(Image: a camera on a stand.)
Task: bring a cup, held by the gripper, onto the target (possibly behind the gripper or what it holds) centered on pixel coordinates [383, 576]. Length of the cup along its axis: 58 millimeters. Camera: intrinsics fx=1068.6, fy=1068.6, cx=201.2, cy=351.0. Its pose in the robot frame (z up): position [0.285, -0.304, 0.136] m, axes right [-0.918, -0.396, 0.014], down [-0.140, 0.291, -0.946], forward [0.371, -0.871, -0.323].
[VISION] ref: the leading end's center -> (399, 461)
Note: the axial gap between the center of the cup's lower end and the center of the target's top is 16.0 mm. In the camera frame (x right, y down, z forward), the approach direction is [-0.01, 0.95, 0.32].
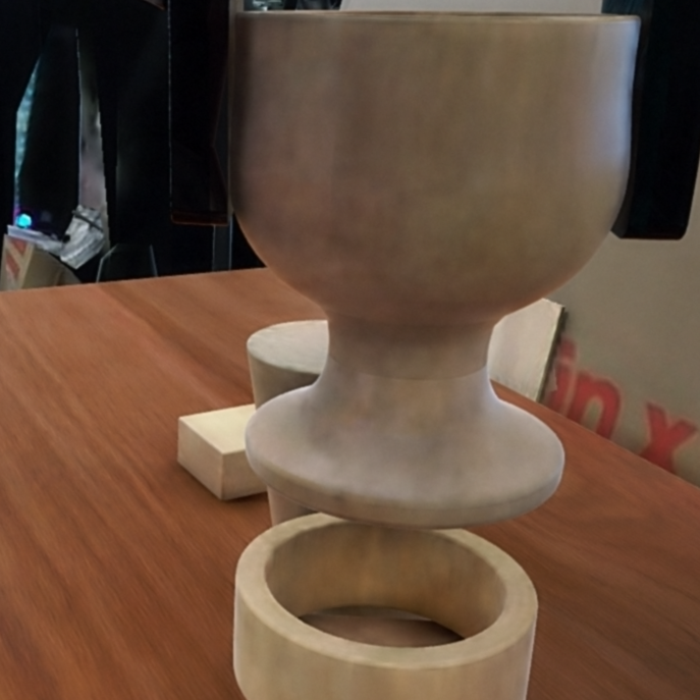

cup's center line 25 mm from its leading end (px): (411, 281)
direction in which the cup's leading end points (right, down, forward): [-0.01, 0.95, 0.31]
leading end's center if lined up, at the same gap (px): (392, 470)
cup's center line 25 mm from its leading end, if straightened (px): (413, 281)
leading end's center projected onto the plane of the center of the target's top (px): (390, 565)
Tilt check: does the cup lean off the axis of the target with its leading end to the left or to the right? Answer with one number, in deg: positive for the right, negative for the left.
1
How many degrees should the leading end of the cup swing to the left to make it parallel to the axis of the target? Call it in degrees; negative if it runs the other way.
1
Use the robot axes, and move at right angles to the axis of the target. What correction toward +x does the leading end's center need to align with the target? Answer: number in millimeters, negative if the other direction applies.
0
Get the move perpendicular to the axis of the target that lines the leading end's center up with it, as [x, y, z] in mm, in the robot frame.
[0.2, 3.3, 0.0]
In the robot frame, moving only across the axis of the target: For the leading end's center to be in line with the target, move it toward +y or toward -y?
+y
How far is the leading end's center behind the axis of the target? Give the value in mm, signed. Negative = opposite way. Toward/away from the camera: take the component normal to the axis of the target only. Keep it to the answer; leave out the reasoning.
3
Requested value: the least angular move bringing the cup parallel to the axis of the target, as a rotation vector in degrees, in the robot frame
[0, -1, 0]
